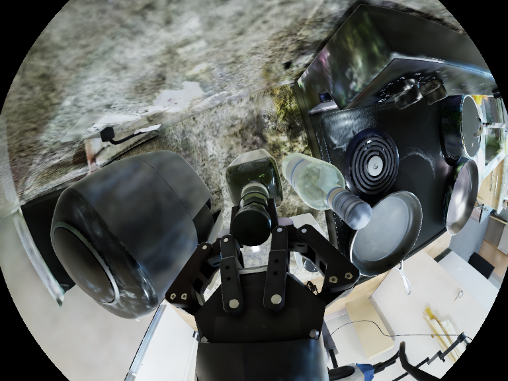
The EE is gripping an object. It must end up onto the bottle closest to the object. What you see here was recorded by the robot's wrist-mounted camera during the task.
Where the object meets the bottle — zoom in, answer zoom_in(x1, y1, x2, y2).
zoom_in(210, 160, 310, 260)
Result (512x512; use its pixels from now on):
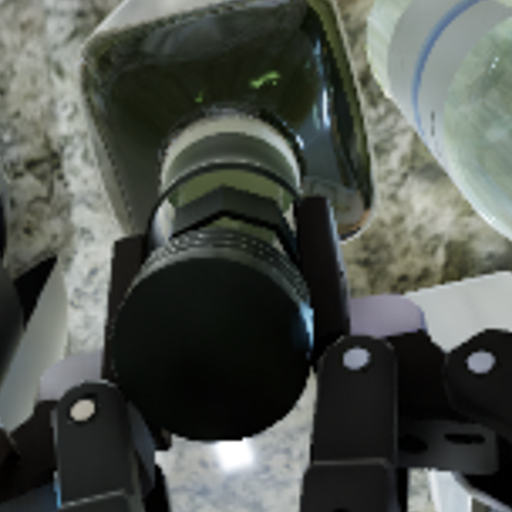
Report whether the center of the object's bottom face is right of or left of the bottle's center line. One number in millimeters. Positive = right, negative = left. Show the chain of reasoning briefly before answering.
Leading end at (220, 315), bottle at (230, 279)
Gap along the axis ≈ 5.1 mm
Pushed straight on, it lands at (220, 302)
Its miss has a component of 9.6 px left
Scale that way ≈ 5.77 px/mm
Offset = 9.6 / 5.77 = 1.7 mm
Answer: -1.7
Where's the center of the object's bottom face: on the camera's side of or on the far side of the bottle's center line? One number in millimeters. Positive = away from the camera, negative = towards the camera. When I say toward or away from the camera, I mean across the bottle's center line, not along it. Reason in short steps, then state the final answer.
Leading end at (220, 315), bottle at (230, 279)
Gap along the axis ≈ 5.1 mm
Pushed straight on, it lands at (220, 302)
Its miss has a component of 23.4 px away from the camera
Scale that way ≈ 5.28 px/mm
Offset = 23.4 / 5.28 = 4.4 mm
Answer: 4.4
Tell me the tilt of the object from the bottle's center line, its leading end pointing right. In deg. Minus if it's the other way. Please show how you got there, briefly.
Leading end at (220, 315)
10 mm back along its center line: (214, 338)
If it were straight, that would be at (219, 343)
The difference has a component of 5.4 px left
At about 6.29 px/mm, that's 5.4 / 6.29 = 0.9 mm
Its tail end leans asin(0.9 / 10) = 5° that way, so its leading end points right
Answer: 5
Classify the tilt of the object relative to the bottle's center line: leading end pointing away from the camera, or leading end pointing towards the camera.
away
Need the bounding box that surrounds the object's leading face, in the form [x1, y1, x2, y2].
[129, 226, 312, 398]
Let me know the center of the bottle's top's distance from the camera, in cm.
16.1 cm
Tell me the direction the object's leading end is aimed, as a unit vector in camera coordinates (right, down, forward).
[0.09, -0.20, 0.98]
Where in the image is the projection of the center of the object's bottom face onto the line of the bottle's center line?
(230, 291)
